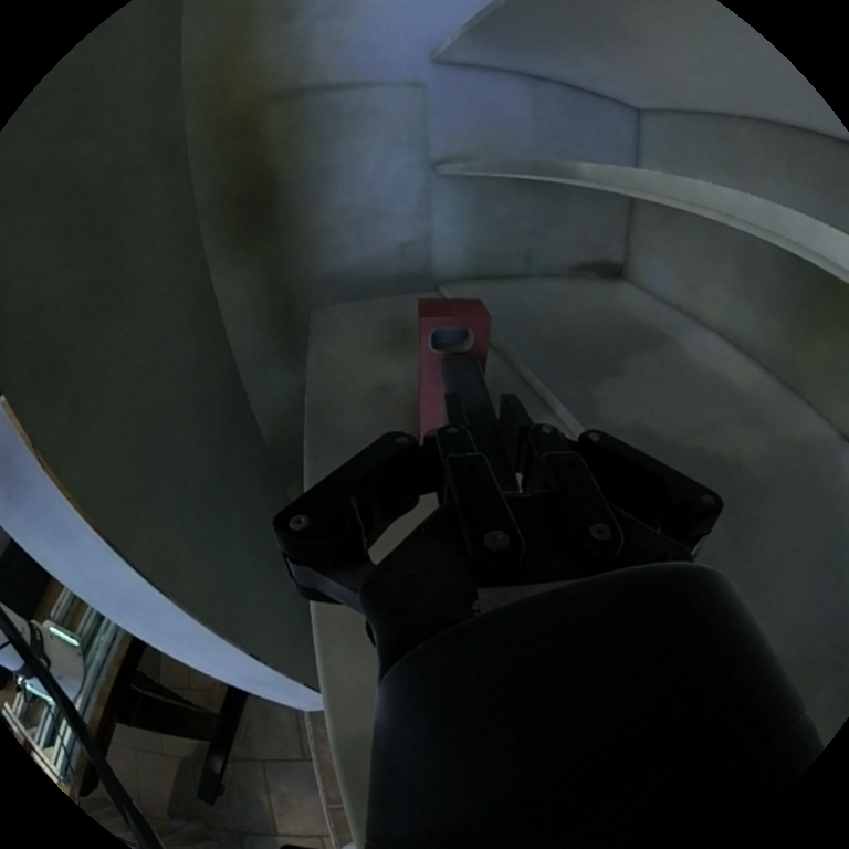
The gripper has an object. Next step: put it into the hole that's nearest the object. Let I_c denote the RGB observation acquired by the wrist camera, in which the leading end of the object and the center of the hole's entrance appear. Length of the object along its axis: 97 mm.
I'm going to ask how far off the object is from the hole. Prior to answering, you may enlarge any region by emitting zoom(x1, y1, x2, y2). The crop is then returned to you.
zoom(350, 270, 530, 450)
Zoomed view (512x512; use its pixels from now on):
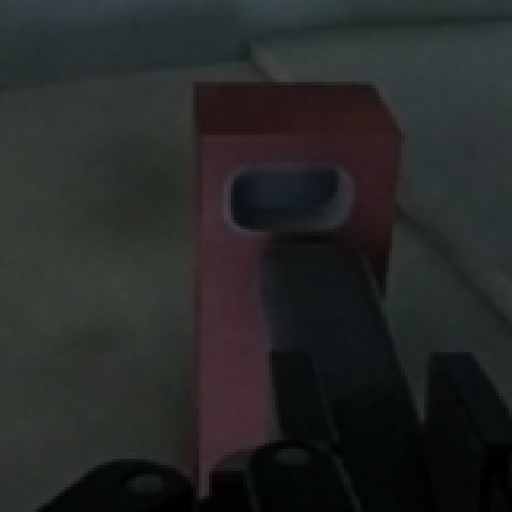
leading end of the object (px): x=306, y=261
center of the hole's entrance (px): x=288, y=199
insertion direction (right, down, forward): [-0.06, -0.64, 0.77]
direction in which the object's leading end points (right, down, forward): [-0.11, -0.75, 0.65]
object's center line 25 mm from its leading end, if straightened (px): x=324, y=324
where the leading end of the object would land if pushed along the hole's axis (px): x=305, y=255

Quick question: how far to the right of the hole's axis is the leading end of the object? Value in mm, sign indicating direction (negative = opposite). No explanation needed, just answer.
0.0

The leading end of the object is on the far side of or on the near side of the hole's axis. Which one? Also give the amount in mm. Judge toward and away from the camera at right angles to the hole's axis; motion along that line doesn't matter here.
14.1 mm to the far side

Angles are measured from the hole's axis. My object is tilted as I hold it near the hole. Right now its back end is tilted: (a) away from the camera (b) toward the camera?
a
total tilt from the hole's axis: 10 degrees
